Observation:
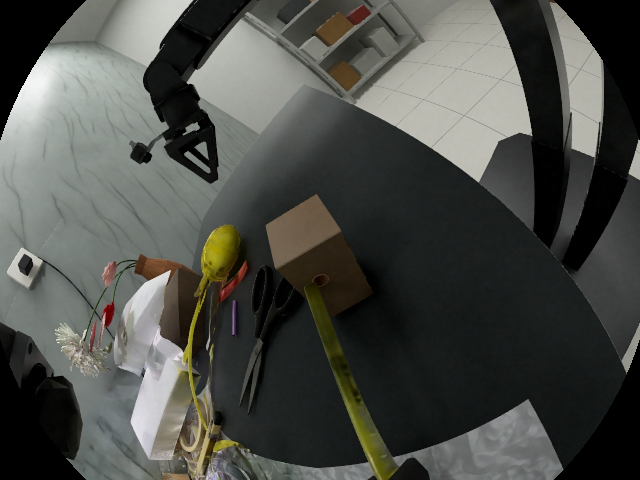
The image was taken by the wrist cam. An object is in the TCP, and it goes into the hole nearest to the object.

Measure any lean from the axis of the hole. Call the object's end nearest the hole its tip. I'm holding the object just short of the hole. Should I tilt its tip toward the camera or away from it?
Away from the camera.

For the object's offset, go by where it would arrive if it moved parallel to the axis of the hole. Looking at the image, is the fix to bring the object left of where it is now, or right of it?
The fix is to bring it right.

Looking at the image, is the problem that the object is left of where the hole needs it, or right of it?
It's left of it.
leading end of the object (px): (310, 285)
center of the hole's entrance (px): (320, 280)
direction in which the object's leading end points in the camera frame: [-0.31, -0.66, 0.68]
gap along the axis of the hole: 1.7 mm
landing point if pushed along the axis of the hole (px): (309, 283)
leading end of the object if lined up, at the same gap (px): (321, 282)
